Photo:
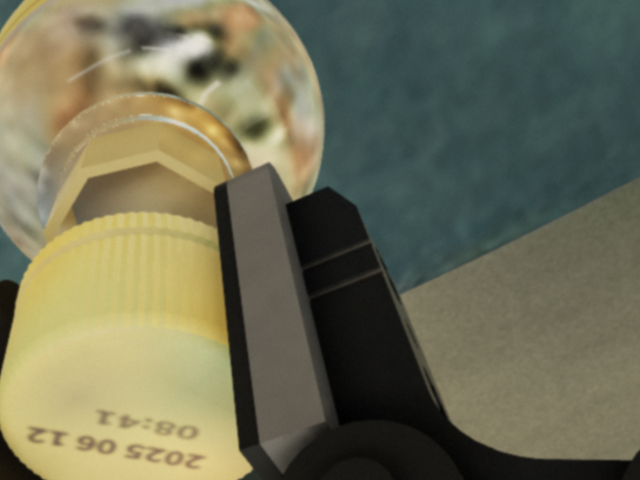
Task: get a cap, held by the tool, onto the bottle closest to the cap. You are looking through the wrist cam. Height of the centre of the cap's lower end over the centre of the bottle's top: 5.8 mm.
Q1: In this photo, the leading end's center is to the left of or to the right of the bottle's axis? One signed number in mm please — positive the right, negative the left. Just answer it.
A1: 1
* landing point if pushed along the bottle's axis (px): (146, 288)
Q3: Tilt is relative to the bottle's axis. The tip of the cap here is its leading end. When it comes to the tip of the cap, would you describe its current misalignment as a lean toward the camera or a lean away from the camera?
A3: Toward
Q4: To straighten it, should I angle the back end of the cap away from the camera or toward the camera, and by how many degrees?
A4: Toward the camera, 14.1 degrees
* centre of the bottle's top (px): (144, 244)
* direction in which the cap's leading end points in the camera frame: [-0.01, -0.56, 0.83]
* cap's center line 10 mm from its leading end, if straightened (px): (143, 359)
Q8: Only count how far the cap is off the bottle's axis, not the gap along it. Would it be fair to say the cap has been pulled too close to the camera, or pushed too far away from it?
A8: pushed
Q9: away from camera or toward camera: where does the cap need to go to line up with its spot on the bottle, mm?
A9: toward camera, 6 mm
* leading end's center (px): (145, 311)
